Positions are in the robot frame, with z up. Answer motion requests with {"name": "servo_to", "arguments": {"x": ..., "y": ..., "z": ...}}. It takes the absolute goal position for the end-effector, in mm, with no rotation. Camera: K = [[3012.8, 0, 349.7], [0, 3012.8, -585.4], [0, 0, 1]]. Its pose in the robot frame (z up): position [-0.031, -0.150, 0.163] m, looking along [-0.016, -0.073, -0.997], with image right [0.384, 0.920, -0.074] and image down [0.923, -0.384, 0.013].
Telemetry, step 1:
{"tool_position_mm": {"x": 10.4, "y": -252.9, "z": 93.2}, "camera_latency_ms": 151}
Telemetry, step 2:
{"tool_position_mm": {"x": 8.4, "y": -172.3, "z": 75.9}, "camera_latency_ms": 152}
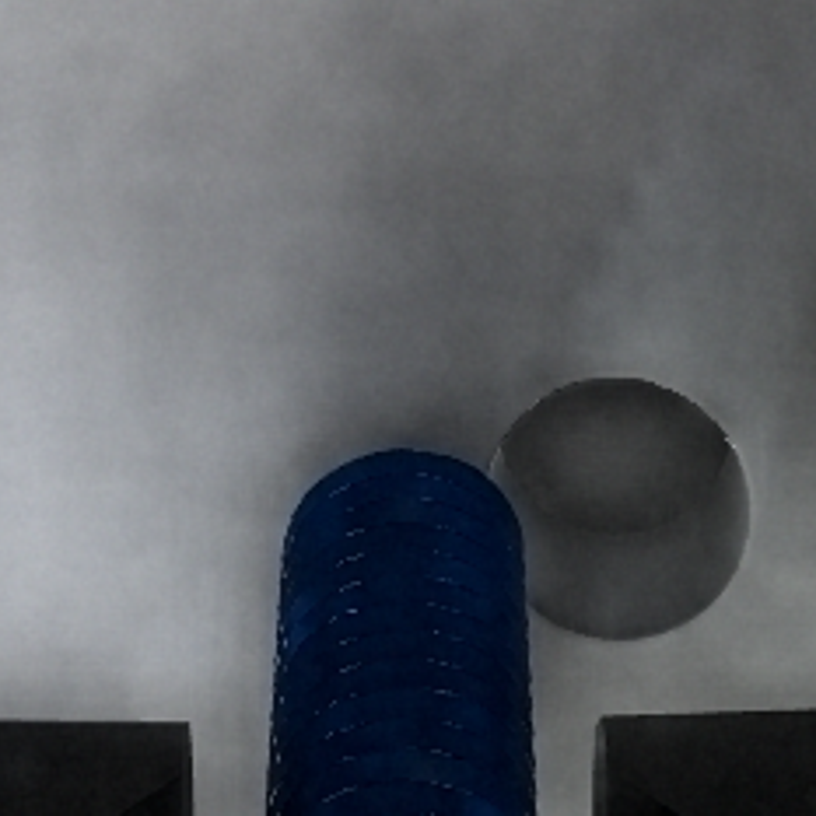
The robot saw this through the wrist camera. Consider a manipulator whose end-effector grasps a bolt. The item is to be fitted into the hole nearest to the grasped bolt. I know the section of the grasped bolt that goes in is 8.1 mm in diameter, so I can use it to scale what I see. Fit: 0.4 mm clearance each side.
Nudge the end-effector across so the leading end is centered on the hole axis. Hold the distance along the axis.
{"name": "servo_to", "arguments": {"x": 10.7, "y": -165.4, "z": 75.9}}

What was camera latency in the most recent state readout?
152 ms

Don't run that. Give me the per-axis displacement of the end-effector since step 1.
{"x": -2.0, "y": 80.6, "z": -17.3}
